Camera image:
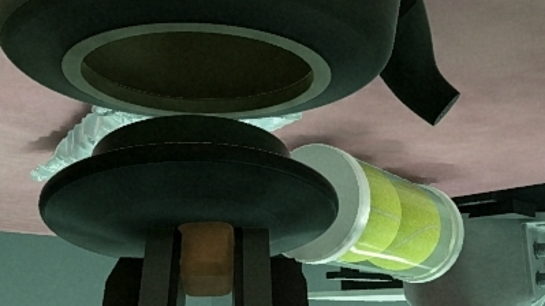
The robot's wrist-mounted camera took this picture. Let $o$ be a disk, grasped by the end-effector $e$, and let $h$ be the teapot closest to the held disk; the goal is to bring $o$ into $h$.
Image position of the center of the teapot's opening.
(198,79)
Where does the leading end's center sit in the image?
(192,163)
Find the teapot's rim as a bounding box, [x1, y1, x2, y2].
[80, 32, 313, 113]
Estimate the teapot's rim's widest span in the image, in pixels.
234 px
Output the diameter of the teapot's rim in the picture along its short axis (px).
80 px
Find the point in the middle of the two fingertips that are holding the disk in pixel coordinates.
(207,281)
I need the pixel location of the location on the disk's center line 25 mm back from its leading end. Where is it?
(191,277)
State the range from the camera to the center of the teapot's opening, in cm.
15.0 cm
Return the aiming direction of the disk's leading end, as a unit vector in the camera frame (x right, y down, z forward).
[-0.04, -0.90, 0.43]
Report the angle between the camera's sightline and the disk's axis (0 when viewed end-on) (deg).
64 deg
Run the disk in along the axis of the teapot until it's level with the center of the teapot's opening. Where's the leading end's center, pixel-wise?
(195,78)
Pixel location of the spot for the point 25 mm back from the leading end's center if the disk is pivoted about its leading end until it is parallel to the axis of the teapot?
(189,282)
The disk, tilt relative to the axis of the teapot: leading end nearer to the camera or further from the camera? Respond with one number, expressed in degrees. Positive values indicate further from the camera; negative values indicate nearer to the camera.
13
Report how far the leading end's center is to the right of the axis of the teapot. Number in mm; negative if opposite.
-1
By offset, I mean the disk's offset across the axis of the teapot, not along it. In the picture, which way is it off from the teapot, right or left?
left
